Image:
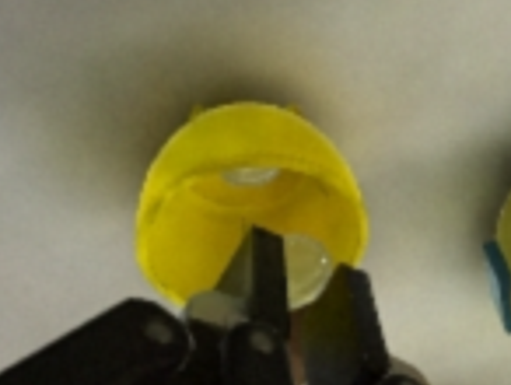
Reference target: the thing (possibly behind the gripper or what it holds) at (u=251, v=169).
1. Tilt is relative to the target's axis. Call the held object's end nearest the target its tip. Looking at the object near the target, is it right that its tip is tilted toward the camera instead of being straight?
No
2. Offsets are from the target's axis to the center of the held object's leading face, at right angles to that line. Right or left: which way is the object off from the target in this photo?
It's off to the right.
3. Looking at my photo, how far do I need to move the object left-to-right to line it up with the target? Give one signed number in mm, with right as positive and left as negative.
-6.1 mm
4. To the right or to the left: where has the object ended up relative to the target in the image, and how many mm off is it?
To the right, 6.1 mm
